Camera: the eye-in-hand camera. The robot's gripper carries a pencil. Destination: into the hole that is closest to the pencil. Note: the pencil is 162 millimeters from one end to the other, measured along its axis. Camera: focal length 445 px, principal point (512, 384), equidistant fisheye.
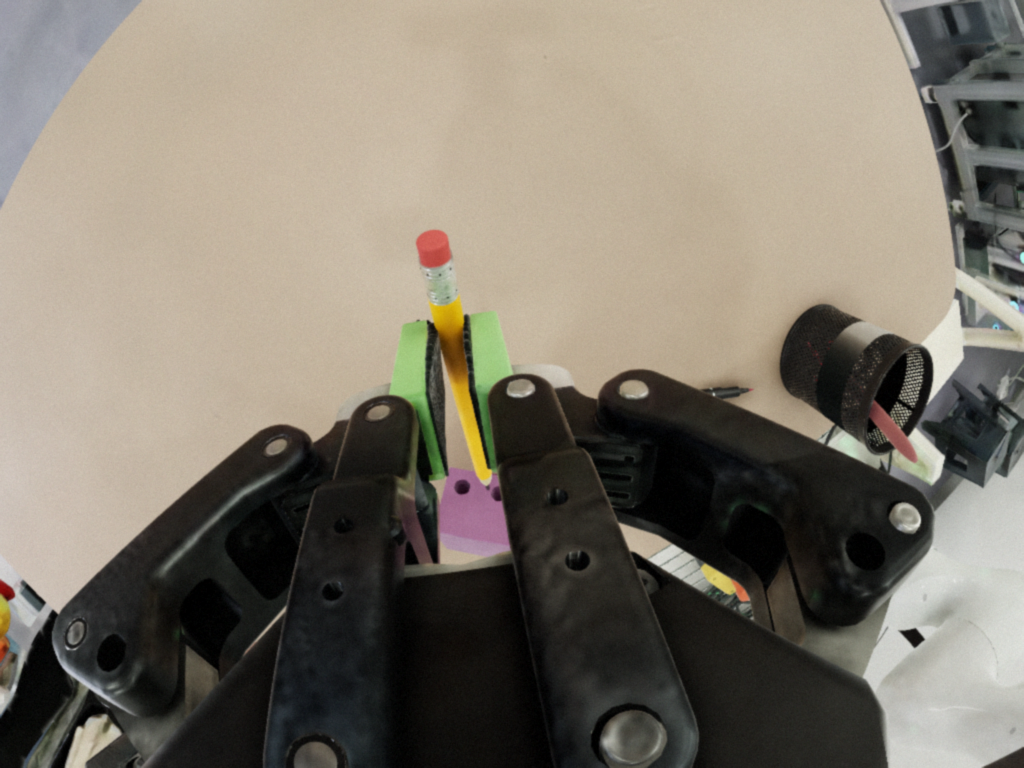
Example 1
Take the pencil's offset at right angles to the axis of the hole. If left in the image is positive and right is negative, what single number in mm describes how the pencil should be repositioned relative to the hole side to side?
-5.2 mm

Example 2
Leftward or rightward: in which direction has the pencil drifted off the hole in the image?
Leftward
